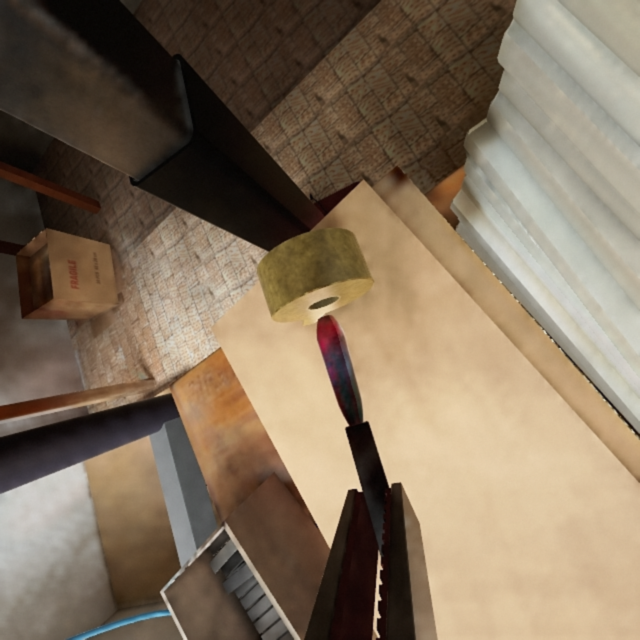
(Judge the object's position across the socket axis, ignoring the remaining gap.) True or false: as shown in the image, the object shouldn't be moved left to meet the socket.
True
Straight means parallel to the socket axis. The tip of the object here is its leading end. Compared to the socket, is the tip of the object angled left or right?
Right.
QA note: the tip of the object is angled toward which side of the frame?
Right
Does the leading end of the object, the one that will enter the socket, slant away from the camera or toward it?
away
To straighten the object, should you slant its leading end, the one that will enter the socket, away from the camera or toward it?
toward
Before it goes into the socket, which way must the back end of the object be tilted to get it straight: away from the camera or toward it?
The back end must be tilted 10° away from the camera.
